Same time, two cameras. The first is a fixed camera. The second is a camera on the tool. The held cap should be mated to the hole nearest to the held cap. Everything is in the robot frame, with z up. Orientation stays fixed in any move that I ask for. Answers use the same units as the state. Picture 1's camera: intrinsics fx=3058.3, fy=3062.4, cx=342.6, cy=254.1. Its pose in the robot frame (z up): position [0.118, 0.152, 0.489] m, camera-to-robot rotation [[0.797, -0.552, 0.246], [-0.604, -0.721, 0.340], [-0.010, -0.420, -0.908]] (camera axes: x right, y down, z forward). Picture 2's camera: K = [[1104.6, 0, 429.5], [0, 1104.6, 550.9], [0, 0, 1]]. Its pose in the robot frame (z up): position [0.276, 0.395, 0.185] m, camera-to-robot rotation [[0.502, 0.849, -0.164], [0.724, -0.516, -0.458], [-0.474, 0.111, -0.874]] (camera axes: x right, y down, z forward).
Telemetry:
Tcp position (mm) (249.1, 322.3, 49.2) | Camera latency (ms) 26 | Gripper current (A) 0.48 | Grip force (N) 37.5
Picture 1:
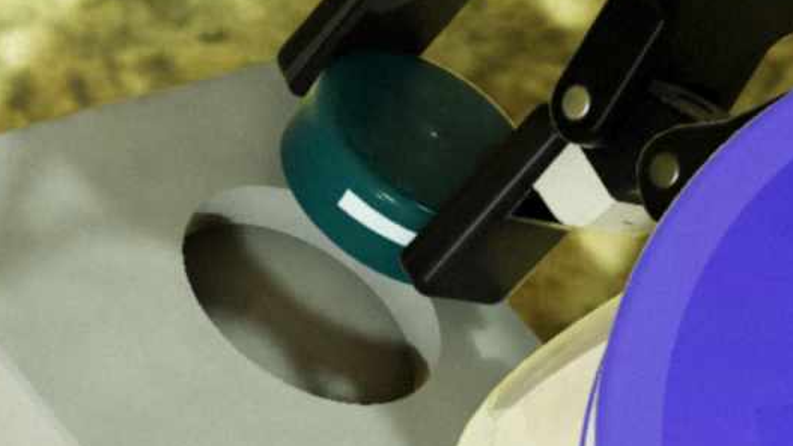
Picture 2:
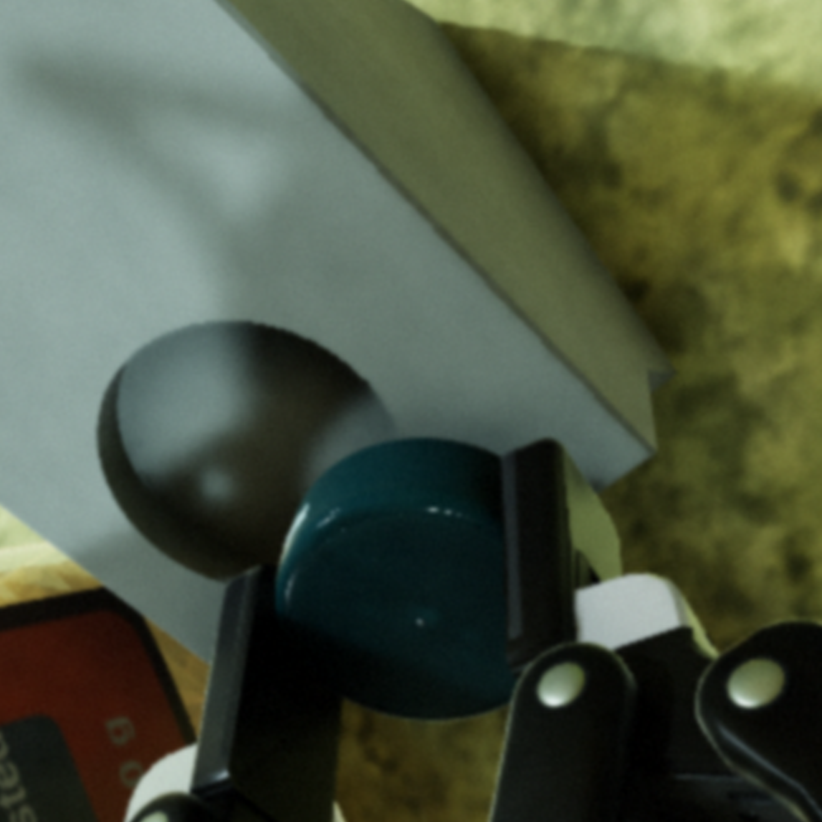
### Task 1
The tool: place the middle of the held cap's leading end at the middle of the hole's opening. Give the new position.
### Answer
(225.8, 311.5, 61.9)

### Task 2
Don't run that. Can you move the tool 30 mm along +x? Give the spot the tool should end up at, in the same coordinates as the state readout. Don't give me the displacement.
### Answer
(279.1, 322.3, 49.2)
